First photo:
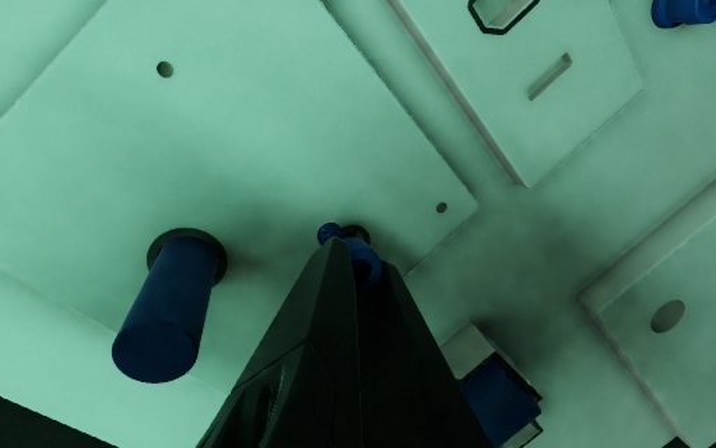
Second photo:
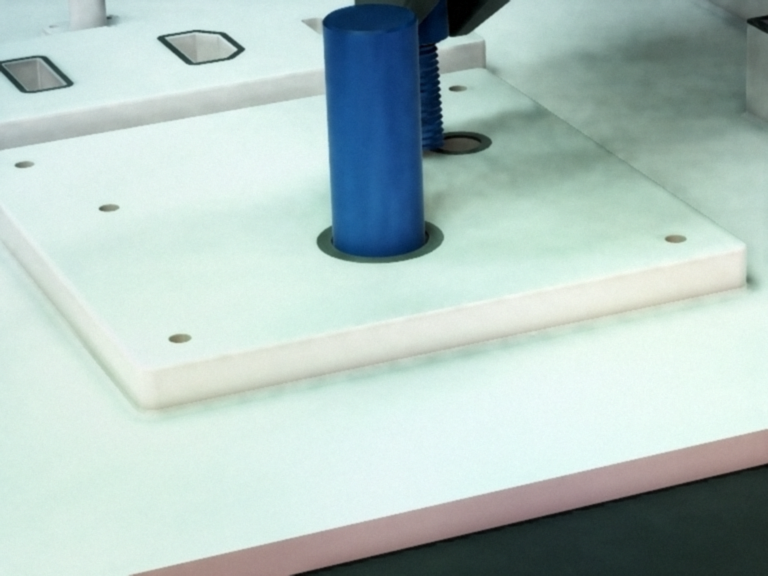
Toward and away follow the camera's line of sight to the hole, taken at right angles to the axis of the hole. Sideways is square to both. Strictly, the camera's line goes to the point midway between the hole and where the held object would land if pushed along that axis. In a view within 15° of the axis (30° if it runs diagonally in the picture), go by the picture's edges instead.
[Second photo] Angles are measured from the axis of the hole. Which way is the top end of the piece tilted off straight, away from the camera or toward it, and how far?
Away from the camera, 6.7 degrees
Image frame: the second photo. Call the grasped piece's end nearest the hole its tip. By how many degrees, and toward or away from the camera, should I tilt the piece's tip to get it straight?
6.7 degrees, away from the camera.
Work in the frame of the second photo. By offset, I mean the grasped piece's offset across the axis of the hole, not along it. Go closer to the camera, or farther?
Farther.
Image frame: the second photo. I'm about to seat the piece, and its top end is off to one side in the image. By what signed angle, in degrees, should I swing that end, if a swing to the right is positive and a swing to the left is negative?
2.4°
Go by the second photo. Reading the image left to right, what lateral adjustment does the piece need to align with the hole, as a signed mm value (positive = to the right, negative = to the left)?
+7 mm
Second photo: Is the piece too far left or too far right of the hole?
left
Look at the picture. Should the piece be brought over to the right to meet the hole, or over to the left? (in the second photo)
right
